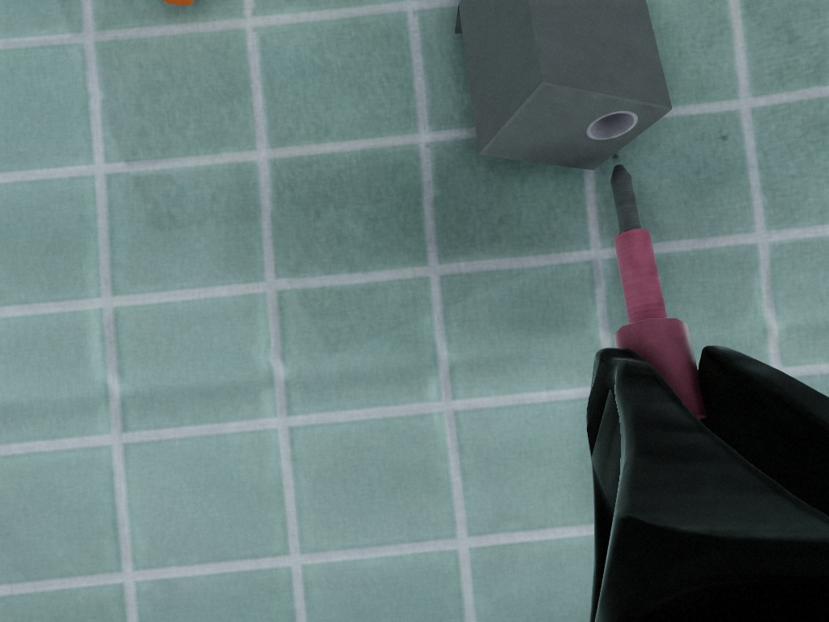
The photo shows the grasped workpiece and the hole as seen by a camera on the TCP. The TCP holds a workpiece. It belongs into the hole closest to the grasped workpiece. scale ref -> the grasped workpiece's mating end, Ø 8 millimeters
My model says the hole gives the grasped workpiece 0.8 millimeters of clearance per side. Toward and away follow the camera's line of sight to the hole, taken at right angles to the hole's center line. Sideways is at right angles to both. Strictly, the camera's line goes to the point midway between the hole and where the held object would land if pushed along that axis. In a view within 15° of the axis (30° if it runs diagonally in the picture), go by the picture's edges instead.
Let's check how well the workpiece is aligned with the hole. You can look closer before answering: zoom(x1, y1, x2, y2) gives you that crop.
zoom(510, 60, 710, 260)
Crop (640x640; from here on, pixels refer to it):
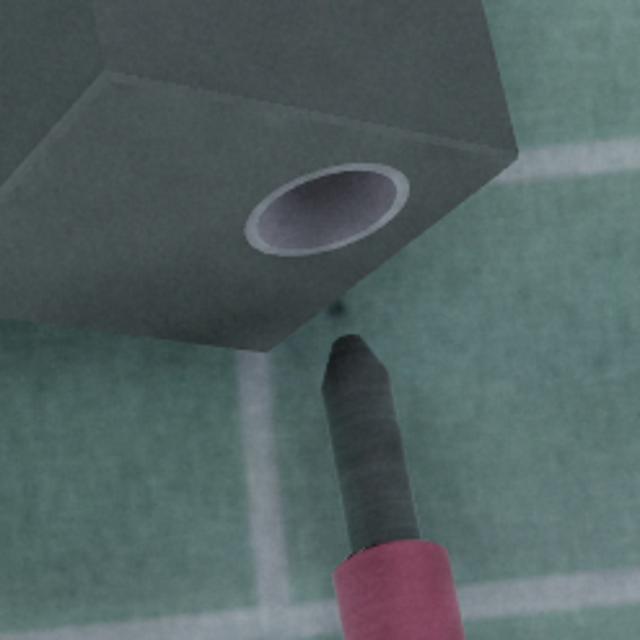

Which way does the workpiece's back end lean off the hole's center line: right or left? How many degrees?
left, 1°

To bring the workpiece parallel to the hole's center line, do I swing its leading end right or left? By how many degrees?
left, 1°

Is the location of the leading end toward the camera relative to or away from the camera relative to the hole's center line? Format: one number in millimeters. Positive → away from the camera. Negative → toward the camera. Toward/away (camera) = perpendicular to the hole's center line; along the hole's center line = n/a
10

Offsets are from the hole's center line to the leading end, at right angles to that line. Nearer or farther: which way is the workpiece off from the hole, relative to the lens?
Farther

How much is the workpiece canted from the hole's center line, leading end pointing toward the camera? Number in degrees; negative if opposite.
-6

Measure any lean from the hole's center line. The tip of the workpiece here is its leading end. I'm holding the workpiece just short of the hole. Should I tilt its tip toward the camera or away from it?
Toward the camera.
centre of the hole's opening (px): [326, 211]
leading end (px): [346, 339]
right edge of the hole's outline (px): [396, 189]
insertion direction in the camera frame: [-0.09, -0.96, 0.26]

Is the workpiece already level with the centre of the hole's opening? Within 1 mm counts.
no
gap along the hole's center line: 5 mm
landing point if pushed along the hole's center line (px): [333, 277]
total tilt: 6°
